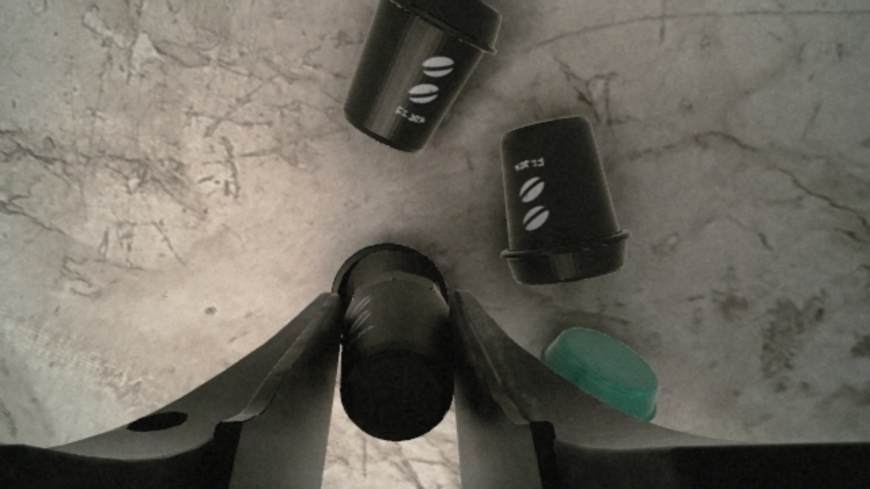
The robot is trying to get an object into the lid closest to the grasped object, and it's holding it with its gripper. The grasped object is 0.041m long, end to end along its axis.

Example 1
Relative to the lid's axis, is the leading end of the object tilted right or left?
Left
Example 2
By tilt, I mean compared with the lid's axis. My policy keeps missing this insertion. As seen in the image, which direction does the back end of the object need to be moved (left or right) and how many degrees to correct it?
Left, 6 degrees
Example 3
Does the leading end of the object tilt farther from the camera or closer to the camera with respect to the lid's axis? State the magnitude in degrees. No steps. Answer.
3° closer
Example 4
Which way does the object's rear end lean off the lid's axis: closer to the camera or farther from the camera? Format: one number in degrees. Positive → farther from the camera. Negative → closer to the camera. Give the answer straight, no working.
+3
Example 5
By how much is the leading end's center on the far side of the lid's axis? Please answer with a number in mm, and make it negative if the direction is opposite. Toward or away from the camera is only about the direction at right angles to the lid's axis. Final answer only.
+0.6
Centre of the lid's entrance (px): (389, 301)
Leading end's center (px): (398, 318)
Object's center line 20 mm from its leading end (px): (397, 351)
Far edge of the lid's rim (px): (374, 348)
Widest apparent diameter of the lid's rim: 105 px
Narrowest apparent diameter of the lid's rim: 99 px
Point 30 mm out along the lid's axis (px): (376, 338)
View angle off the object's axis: 25°
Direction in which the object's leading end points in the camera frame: [-0.05, -0.30, 0.95]
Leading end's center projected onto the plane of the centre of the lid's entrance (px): (401, 307)
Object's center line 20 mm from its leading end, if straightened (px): (390, 345)
